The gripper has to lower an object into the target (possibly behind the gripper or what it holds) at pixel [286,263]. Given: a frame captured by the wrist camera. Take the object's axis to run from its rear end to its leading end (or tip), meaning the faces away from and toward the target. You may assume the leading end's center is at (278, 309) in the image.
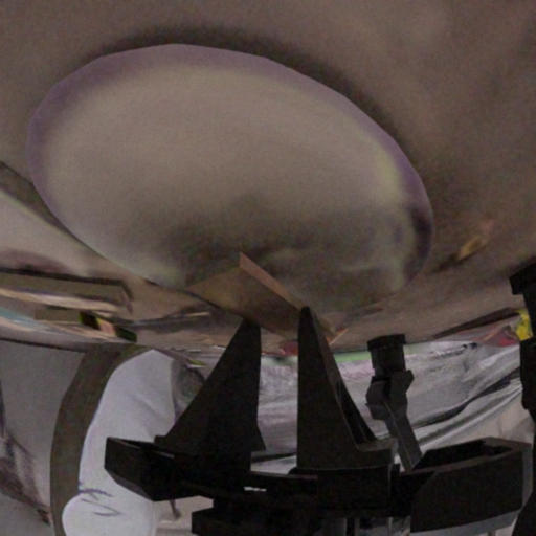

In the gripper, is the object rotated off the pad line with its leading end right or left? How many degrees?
0.1 degrees right
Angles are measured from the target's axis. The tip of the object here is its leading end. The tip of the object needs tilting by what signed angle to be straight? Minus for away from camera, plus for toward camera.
+3.4°
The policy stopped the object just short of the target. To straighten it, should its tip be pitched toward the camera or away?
Its tip should be pitched toward the camera.
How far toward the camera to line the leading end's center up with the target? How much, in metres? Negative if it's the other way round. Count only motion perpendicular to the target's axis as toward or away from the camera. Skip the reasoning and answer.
0.0101
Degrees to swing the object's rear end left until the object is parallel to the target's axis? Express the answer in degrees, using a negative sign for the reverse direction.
-1.5
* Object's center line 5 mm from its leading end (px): (278, 319)
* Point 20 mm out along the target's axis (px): (289, 301)
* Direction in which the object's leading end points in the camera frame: [-0.02, -0.89, 0.46]
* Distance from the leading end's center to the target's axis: 0.0116 m
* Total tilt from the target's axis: 3.8 degrees
